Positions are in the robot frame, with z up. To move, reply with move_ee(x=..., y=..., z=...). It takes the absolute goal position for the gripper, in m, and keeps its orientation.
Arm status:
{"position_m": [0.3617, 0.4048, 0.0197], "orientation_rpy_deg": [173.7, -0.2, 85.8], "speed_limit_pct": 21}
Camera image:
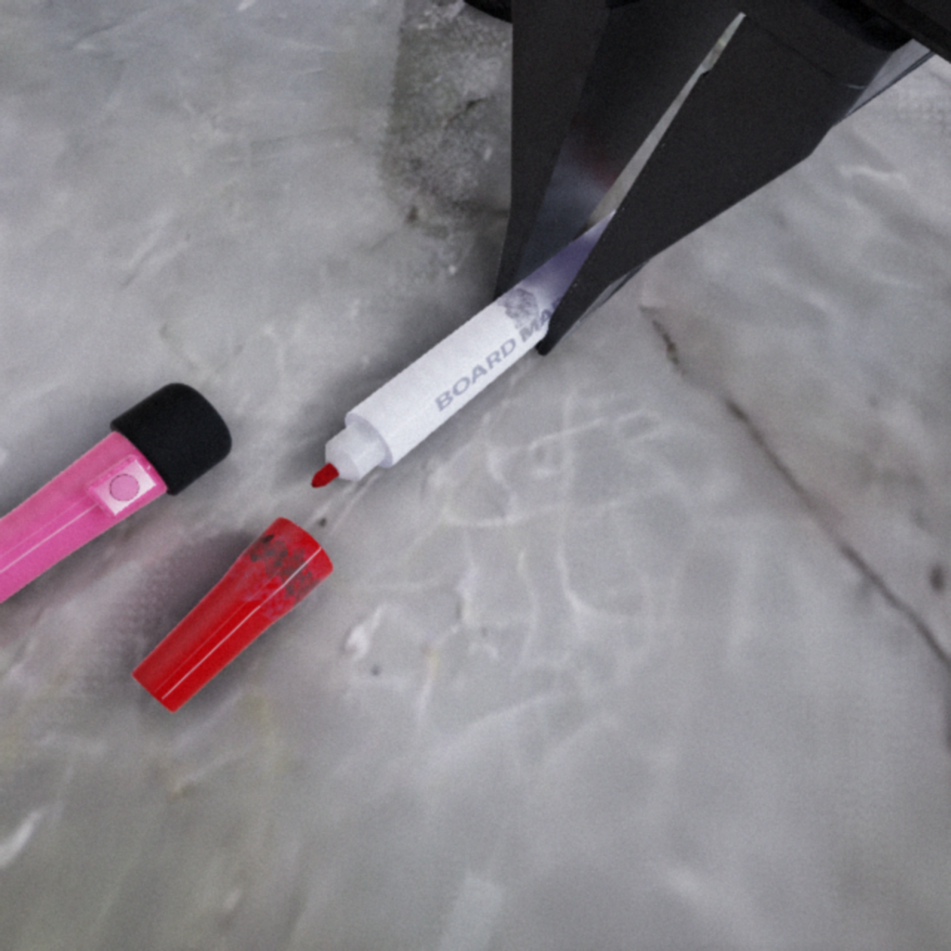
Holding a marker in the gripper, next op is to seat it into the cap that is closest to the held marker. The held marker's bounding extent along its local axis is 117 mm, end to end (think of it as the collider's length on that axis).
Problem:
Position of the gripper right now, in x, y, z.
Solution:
[0.3617, 0.4048, 0.0197]
